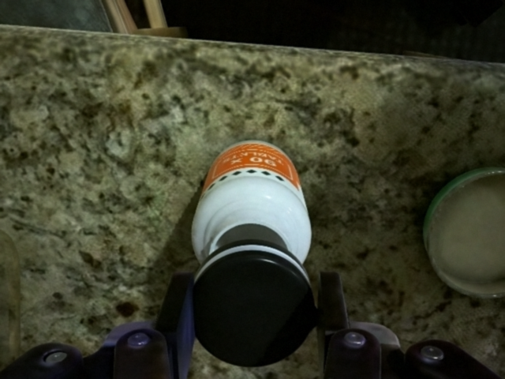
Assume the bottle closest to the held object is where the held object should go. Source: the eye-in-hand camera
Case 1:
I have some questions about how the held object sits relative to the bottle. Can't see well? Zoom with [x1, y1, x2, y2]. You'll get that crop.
[150, 149, 380, 379]
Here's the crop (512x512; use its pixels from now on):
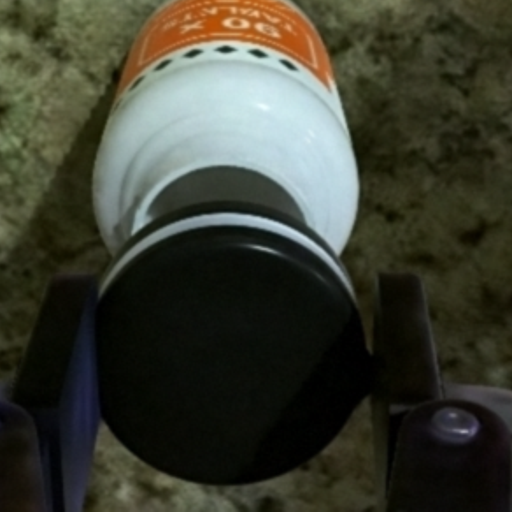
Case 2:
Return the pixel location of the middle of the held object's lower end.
(225, 322)
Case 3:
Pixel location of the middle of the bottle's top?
(224, 246)
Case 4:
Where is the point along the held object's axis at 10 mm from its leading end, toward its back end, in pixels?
(226, 354)
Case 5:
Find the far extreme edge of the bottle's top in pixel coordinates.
(222, 331)
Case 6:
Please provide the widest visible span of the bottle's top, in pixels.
186
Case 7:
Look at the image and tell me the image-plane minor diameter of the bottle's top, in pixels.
170
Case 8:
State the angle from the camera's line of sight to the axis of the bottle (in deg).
24
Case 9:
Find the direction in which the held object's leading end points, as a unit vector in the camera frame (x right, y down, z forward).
[-0.01, -0.28, 0.96]
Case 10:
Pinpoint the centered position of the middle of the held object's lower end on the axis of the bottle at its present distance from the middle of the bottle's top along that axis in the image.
(222, 308)
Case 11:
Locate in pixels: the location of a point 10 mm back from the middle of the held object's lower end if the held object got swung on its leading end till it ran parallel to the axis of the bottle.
(225, 354)
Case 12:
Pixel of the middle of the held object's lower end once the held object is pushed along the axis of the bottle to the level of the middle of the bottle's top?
(227, 258)
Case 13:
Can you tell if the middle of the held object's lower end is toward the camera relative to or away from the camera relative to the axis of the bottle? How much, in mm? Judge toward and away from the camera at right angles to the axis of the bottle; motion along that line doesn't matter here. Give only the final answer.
2 mm away
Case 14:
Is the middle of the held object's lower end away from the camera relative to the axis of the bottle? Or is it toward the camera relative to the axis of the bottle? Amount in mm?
2 mm away
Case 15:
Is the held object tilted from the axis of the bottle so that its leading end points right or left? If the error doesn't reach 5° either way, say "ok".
ok
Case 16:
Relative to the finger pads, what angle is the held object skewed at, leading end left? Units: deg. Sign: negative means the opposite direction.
+1
